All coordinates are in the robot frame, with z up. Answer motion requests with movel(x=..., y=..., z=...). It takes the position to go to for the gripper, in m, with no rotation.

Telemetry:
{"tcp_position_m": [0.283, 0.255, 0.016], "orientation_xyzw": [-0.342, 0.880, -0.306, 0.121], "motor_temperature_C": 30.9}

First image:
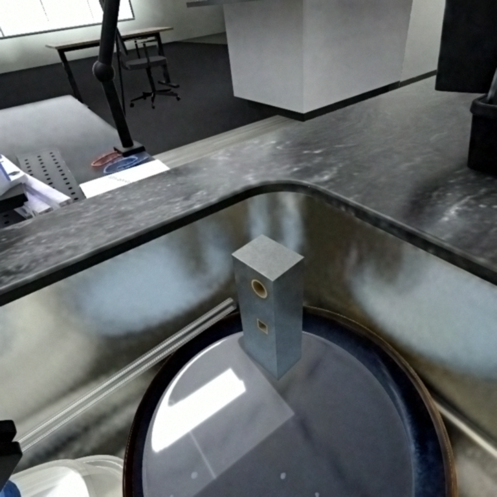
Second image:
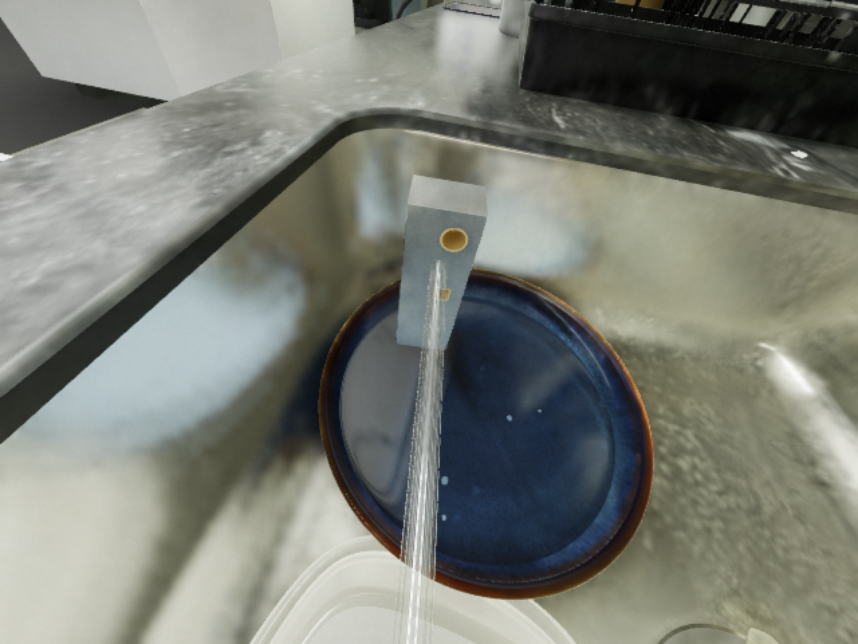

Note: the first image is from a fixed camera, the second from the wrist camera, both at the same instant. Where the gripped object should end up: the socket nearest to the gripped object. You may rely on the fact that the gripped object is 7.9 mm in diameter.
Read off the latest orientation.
[-0.342, 0.880, -0.306, 0.121]
